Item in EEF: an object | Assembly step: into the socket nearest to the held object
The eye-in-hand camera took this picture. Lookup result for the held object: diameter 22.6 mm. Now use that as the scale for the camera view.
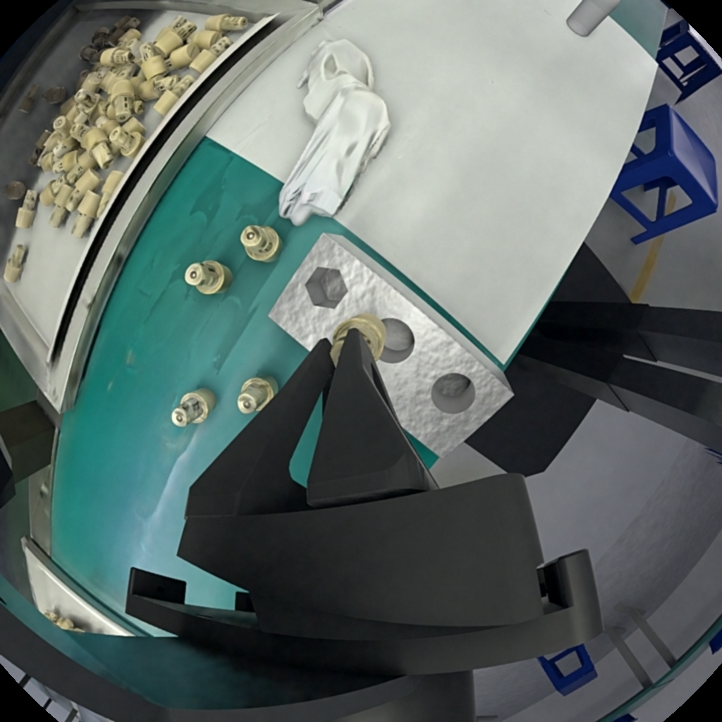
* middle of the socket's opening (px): (391, 341)
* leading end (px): (366, 332)
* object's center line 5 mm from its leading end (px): (364, 335)
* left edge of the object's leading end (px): (346, 331)
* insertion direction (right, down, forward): [0.23, -0.31, 0.92]
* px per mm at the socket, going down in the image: 1.9
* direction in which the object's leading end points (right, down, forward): [0.22, -0.33, 0.92]
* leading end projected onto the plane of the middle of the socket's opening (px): (370, 328)
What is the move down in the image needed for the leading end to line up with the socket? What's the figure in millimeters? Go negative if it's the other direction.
6
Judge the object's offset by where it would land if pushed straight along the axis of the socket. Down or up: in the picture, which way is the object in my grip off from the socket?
up
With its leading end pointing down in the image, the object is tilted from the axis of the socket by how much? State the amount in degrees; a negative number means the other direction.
-1
